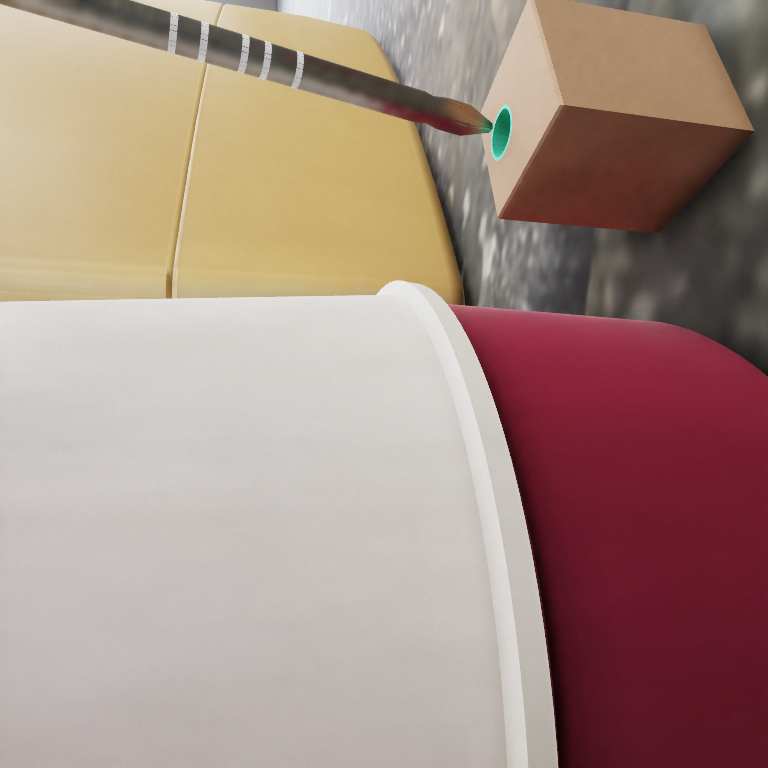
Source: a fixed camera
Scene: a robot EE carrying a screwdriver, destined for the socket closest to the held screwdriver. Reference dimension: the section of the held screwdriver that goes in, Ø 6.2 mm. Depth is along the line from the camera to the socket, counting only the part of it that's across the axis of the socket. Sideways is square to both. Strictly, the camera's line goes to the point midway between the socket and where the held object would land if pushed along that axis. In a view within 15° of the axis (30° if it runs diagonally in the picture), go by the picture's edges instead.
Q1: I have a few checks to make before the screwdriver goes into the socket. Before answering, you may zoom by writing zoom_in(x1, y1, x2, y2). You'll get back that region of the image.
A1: zoom_in(390, 70, 550, 230)
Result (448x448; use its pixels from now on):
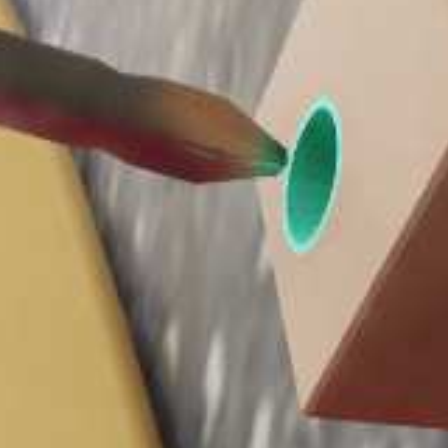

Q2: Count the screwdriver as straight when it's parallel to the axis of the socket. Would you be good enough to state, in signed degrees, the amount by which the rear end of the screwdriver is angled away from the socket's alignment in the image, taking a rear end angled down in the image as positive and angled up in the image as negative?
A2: -7°

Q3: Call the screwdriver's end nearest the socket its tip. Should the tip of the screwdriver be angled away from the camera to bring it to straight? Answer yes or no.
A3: no

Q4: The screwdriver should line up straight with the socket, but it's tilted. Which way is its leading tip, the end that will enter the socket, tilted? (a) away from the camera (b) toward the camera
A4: a
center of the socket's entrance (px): (310, 176)
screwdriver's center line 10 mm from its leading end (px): (178, 131)
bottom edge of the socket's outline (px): (298, 244)
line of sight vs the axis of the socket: 69°
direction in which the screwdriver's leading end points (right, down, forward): [0.91, 0.07, 0.41]
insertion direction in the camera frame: [0.98, 0.02, 0.21]
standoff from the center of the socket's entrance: 1.8 mm
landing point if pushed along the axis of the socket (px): (309, 167)
